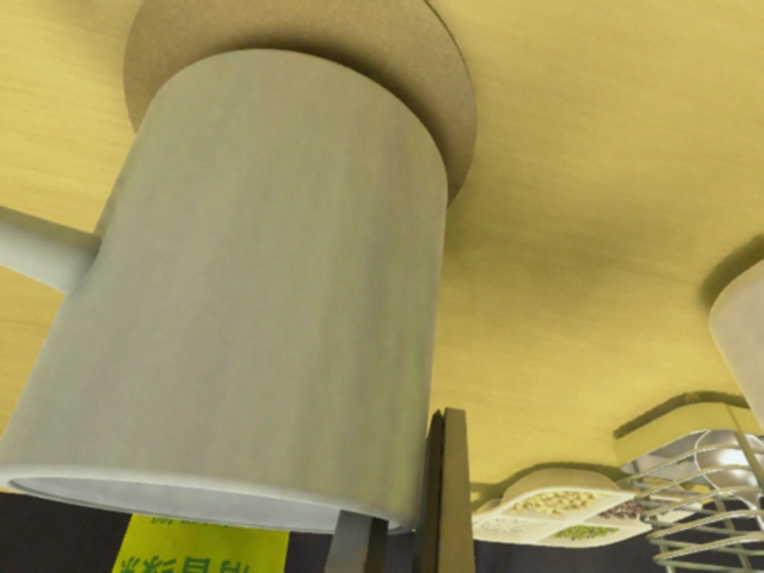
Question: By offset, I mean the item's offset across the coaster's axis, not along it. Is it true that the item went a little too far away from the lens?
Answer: Yes
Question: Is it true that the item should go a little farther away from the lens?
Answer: No
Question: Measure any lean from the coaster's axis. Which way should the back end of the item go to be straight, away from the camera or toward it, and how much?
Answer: Toward the camera, 8 degrees.
